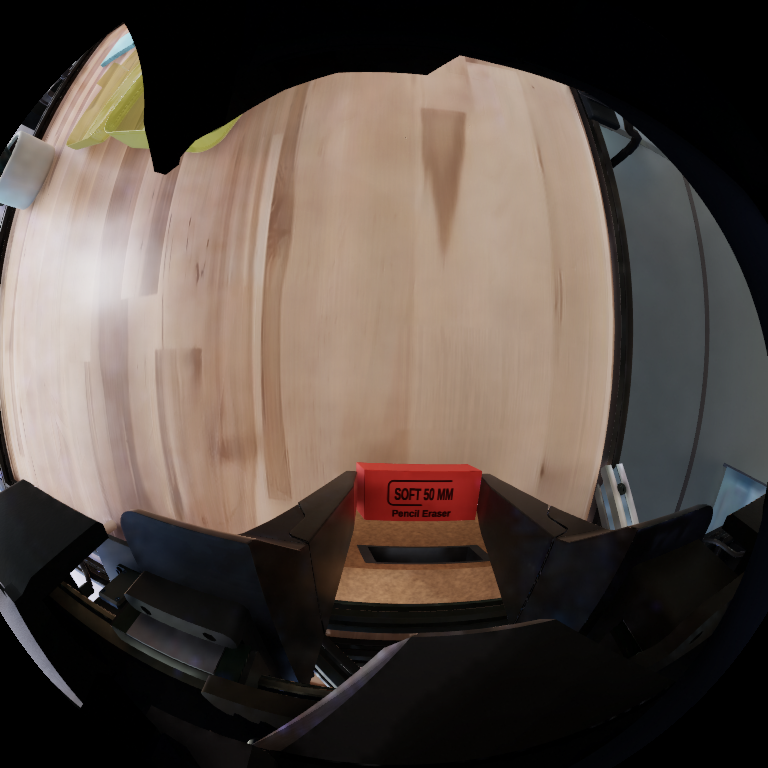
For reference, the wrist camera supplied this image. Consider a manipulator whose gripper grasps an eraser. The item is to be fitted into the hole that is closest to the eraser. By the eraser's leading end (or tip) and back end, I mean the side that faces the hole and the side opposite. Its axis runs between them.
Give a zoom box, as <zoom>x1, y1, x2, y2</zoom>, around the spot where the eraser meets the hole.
<zoom>240, 320, 530, 610</zoom>
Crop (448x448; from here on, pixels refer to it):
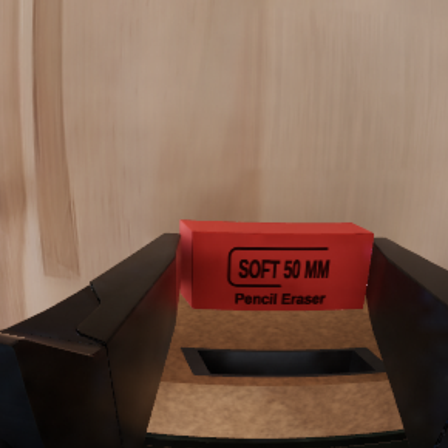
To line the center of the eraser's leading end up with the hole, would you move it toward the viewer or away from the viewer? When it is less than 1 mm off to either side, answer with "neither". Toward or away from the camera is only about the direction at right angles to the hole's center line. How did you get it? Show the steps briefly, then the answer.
Leading end at (270, 303), hole at (285, 363)
Gap along the axis ≈ 21.1 mm
Pushed straight in, it lands at (264, 370)
Its miss has a component of 9.3 px toward the viewer
Scale that way ≈ 2.26 px/mm
Offset = 9.3 / 2.26 = 4.1 mm
So: away
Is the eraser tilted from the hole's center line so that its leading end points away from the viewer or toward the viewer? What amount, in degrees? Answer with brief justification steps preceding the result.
If it were straight, the eraser would be seen about 59° from end-on
It's seen about 58° from end-on
Its back end leans 59 - 58 = 1° toward the viewer, so its leading end points away from the viewer
So: 1 degree away
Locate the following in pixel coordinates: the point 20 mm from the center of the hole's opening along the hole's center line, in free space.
(292, 300)
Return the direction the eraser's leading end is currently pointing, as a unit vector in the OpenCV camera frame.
[-0.03, 0.99, 0.13]
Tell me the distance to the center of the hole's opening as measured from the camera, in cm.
13.2 cm
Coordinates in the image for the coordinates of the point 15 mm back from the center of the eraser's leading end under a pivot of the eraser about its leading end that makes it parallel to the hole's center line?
(274, 247)
